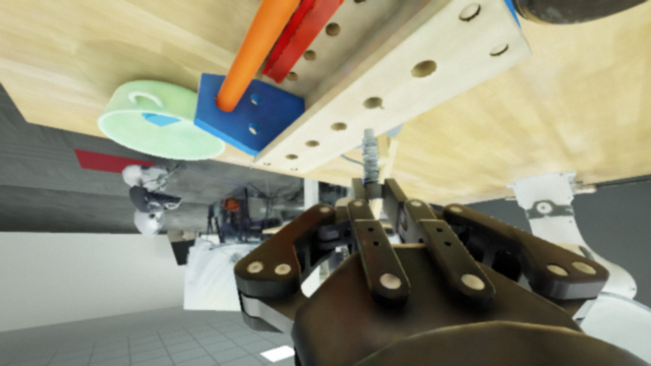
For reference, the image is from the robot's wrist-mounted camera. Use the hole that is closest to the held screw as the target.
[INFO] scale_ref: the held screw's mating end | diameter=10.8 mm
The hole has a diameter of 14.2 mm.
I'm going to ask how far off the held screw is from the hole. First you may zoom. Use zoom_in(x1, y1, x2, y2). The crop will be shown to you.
zoom_in(310, 70, 420, 180)
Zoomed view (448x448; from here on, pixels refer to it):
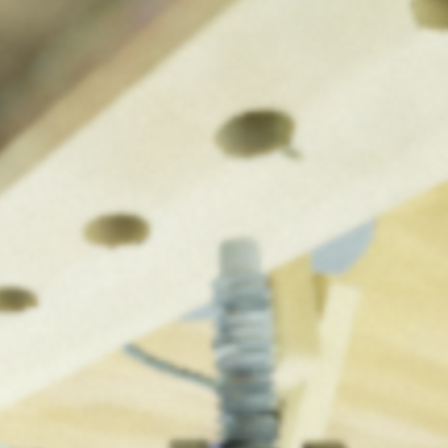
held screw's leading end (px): (239, 243)
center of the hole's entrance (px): (255, 135)
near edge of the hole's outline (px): (253, 111)
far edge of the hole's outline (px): (257, 158)
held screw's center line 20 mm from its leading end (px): (244, 351)
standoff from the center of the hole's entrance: 18.5 mm
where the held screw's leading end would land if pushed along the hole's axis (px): (230, 153)
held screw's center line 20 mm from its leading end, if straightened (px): (249, 345)
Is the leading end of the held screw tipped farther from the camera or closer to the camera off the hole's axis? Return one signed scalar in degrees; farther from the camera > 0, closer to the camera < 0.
-9
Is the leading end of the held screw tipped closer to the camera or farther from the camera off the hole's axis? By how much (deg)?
9° closer
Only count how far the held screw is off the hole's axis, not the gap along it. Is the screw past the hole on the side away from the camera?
Yes
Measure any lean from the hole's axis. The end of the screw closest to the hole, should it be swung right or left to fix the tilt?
It should be swung left.
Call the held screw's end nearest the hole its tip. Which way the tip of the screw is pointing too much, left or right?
It points too much to the right.
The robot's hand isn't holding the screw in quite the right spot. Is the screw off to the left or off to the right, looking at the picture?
It's off to the left.
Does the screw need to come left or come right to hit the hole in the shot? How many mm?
Right, 4.8 mm
